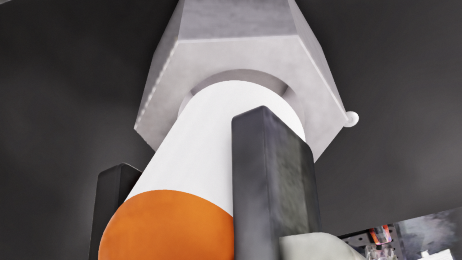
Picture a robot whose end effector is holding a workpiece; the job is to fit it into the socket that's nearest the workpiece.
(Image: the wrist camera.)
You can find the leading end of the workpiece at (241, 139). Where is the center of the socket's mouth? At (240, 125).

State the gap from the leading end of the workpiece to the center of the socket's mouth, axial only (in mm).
7 mm
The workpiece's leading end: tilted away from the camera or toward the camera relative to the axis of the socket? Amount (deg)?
away, 7.4 degrees
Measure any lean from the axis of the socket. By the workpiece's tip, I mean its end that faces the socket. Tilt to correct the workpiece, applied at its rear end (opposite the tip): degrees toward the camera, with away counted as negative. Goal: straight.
-7.4°
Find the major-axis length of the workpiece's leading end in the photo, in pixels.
129 px
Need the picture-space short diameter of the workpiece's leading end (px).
108 px
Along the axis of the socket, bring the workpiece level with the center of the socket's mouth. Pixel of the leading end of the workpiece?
(241, 124)
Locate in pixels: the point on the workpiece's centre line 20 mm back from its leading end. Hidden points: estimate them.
(220, 181)
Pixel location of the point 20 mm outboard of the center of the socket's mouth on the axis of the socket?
(243, 173)
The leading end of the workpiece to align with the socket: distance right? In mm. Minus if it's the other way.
0
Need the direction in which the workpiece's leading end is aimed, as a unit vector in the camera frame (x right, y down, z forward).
[0.26, -0.46, 0.85]
